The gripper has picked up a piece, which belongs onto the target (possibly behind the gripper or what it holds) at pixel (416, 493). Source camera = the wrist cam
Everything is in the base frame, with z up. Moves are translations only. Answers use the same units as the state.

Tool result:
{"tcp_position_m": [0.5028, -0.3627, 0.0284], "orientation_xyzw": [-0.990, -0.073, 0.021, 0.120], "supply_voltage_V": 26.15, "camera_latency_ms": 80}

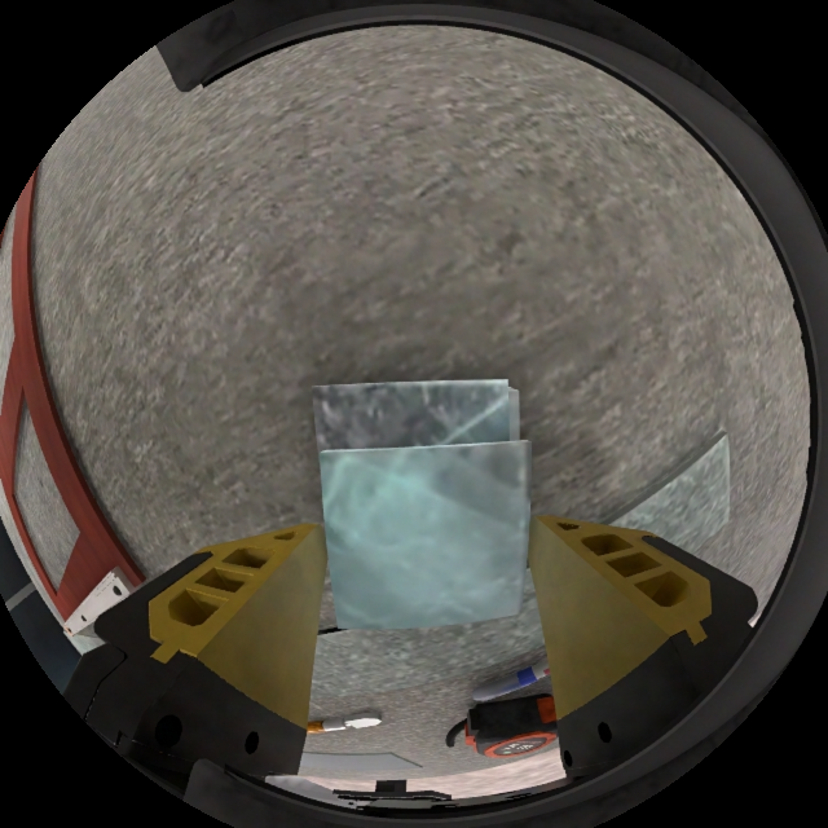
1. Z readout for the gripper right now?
0.0284 m
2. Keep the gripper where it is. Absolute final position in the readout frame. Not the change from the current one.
[0.5028, -0.3627, 0.0284]
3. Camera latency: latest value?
80 ms
